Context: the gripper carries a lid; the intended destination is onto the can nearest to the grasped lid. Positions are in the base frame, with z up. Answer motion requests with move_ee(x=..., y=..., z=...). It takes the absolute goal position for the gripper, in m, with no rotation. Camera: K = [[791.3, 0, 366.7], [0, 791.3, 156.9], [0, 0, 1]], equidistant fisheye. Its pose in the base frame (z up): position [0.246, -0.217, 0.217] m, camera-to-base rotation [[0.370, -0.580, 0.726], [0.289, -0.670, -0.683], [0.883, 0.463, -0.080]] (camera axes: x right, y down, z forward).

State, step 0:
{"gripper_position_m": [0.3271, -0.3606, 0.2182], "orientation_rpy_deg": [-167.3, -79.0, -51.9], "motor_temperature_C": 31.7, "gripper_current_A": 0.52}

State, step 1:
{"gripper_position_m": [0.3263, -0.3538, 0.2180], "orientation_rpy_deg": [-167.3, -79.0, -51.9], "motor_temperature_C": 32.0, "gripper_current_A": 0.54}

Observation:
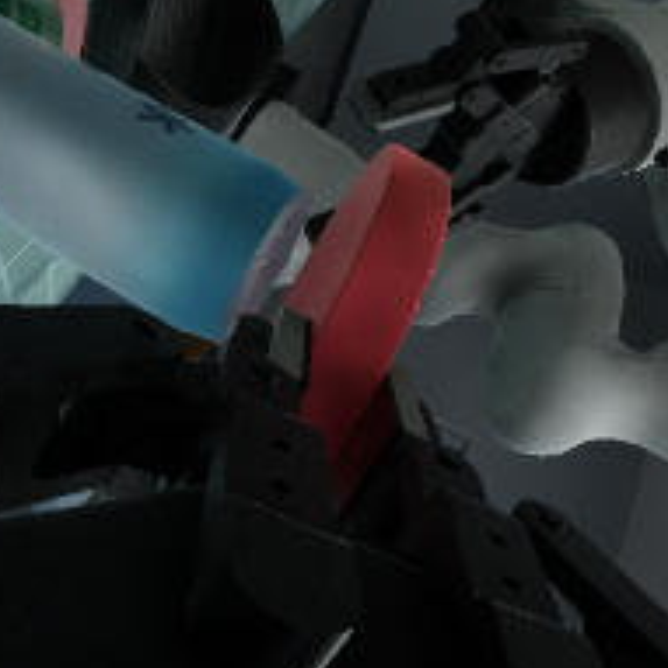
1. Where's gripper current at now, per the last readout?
0.54 A

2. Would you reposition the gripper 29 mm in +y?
move_ee(x=0.3263, y=-0.3248, z=0.2180)

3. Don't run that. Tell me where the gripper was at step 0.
[0.3271, -0.3606, 0.2182]
